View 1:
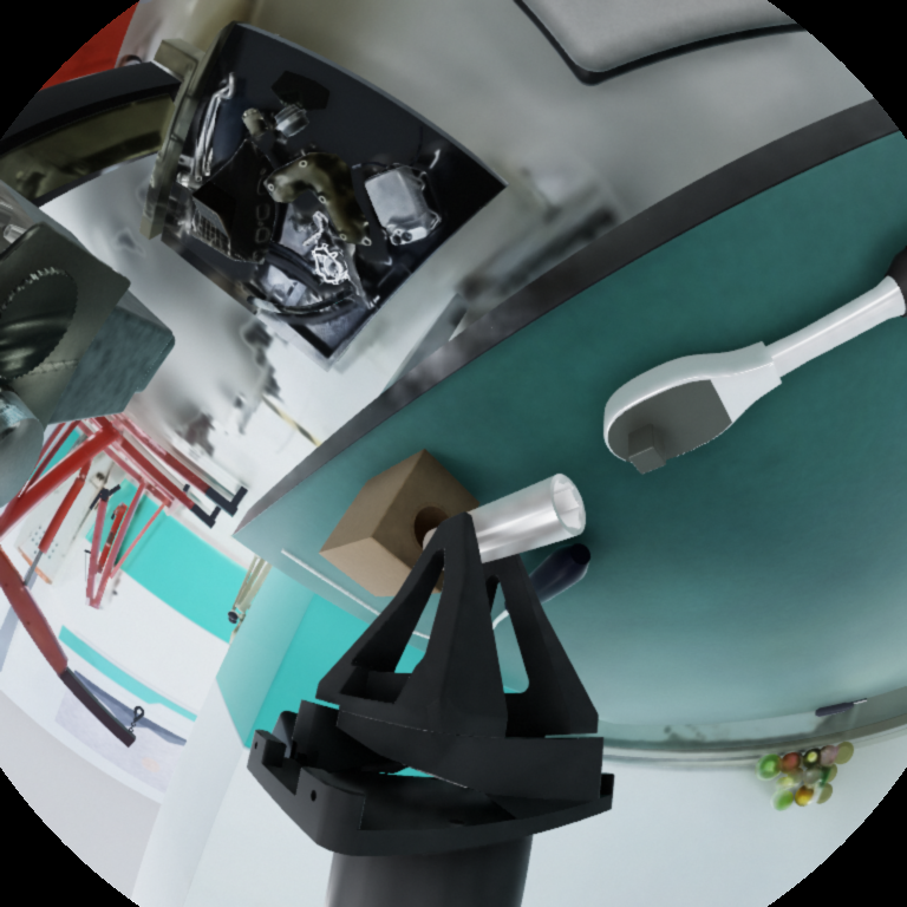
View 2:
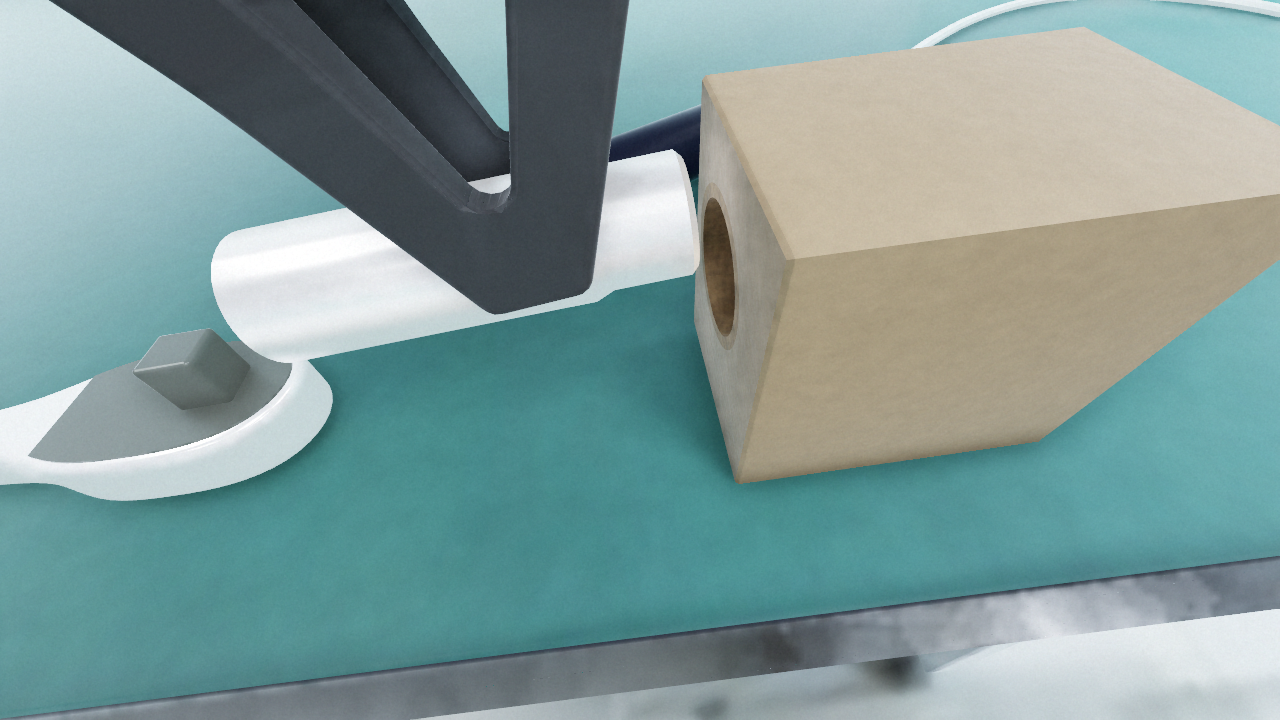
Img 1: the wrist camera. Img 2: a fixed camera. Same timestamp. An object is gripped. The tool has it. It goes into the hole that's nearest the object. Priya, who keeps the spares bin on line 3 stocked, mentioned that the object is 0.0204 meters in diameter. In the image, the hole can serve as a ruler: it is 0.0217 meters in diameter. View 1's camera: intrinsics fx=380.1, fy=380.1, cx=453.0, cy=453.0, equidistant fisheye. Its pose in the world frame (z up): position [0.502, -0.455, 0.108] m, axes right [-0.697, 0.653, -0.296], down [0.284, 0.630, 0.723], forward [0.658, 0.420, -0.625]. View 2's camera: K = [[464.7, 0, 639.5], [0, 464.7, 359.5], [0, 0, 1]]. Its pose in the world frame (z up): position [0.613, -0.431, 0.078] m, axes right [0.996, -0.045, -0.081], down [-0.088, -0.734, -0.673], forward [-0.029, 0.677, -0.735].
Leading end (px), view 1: [438, 549]
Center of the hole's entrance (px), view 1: [434, 530]
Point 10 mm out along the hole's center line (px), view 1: [449, 526]
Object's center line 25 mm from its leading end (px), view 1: [481, 535]
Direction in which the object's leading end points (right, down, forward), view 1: [-0.66, 0.38, 0.64]
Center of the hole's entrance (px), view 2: [717, 269]
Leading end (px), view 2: [688, 213]
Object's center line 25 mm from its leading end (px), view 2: [524, 246]
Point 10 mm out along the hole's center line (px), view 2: [654, 277]
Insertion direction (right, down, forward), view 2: [0.99, -0.14, 0.02]
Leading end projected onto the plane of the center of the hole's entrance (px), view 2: [715, 209]
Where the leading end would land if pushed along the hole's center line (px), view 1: [432, 550]
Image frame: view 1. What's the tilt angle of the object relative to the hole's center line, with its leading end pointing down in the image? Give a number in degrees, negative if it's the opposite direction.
3
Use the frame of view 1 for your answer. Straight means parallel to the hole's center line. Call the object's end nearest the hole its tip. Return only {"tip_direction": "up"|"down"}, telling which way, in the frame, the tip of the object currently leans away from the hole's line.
{"tip_direction": "down"}
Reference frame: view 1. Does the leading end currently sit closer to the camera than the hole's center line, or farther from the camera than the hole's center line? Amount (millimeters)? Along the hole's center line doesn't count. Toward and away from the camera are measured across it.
3.9 mm closer
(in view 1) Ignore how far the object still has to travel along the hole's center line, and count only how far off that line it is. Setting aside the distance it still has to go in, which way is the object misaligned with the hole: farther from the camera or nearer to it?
Nearer
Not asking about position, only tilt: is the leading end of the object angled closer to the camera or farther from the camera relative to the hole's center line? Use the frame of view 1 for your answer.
Closer
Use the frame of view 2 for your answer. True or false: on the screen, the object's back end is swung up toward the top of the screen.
False
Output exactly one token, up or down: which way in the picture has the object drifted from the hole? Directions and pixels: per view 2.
up
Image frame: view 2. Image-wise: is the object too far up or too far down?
Too far up
